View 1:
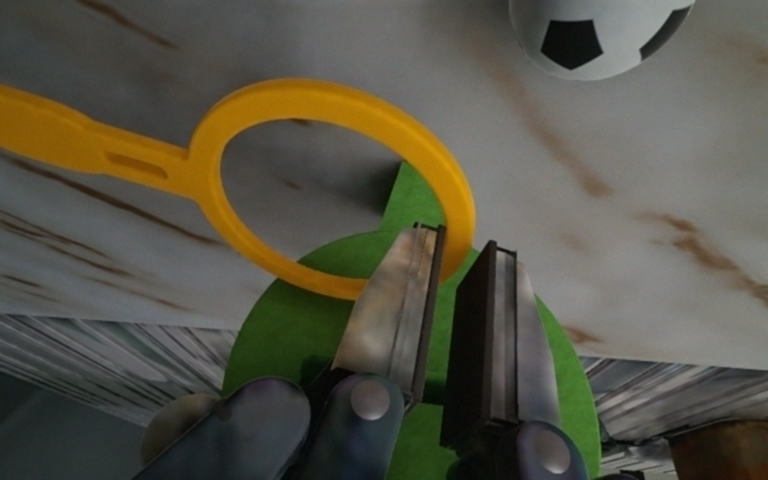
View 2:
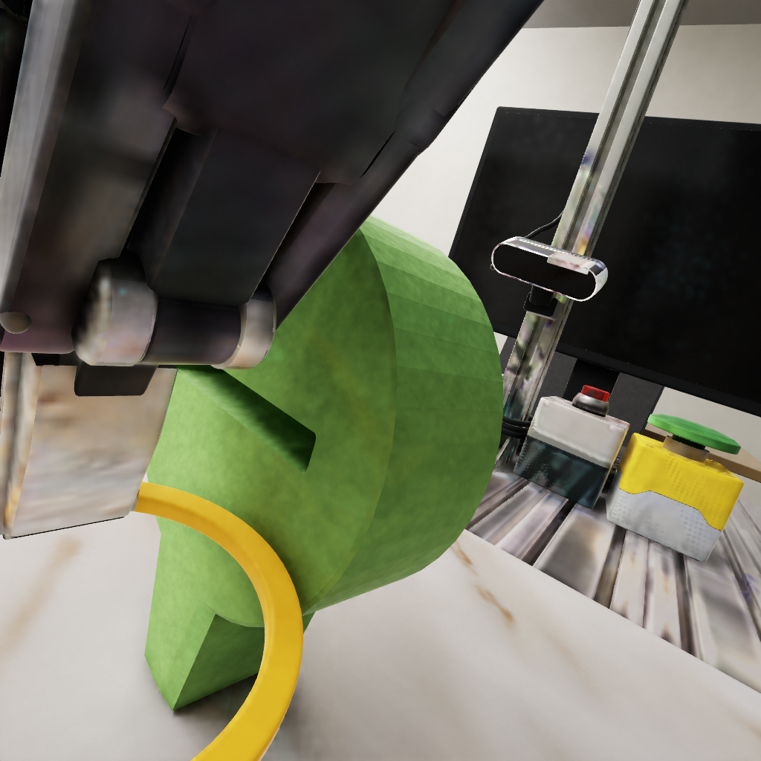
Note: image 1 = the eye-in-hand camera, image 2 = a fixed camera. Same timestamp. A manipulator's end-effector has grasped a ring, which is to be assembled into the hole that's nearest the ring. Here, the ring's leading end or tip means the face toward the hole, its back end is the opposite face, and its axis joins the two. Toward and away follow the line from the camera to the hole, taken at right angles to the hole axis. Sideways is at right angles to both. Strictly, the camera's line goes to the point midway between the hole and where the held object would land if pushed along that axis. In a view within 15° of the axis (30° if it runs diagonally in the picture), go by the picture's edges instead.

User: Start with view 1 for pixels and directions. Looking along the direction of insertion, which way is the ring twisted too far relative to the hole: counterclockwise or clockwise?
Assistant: clockwise

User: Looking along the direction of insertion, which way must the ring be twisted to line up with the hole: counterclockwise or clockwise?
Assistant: counterclockwise

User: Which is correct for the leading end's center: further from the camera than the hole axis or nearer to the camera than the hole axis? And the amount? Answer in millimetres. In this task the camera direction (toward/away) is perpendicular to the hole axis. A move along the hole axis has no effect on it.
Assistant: Further, 11 mm

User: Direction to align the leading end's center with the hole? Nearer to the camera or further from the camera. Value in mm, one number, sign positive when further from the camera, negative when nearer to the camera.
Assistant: -11

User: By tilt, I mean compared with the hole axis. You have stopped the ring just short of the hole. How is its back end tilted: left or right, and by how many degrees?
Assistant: Left, 2°

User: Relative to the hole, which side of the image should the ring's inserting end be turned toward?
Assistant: Left

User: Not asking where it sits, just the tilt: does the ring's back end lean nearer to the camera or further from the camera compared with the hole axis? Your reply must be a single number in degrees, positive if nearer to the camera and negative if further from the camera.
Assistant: -3

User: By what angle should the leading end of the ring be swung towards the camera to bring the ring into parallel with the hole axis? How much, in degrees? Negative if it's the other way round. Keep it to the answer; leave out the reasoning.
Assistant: -3

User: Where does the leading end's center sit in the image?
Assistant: (319, 288)

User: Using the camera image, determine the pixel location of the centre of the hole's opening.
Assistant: (423, 386)

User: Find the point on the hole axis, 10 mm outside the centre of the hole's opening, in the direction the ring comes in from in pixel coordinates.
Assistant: (435, 375)

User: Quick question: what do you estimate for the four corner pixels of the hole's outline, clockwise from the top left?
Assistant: (303, 353), (535, 386), (539, 418), (297, 386)

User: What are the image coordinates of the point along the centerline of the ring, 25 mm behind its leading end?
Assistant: (327, 233)

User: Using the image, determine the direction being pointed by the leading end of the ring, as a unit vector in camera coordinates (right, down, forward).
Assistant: [-0.20, 0.59, 0.78]

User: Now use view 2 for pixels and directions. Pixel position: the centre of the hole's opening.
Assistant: (230, 394)

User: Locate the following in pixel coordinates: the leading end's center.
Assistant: (274, 560)

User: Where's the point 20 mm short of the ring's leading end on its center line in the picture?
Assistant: (169, 592)

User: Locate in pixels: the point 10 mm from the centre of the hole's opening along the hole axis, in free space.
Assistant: (187, 392)

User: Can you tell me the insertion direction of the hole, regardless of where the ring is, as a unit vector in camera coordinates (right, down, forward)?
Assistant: [0.67, 0.08, 0.74]

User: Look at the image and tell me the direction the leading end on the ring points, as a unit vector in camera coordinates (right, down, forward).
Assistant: [0.68, 0.02, 0.73]

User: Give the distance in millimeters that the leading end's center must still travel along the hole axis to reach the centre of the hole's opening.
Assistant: 0 mm

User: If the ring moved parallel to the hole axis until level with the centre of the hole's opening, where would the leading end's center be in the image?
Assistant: (277, 559)

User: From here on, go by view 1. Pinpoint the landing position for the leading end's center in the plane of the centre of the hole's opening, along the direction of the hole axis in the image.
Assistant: (319, 288)

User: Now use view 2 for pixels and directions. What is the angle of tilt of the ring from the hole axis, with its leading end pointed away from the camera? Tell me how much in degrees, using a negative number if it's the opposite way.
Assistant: -1

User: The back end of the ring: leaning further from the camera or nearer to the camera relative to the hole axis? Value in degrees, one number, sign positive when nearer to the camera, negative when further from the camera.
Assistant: -1

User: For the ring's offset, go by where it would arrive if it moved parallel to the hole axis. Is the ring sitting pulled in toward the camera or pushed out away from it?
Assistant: Pulled in toward the camera, 16 mm.

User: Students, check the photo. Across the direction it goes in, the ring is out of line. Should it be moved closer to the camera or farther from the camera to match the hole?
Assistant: Farther
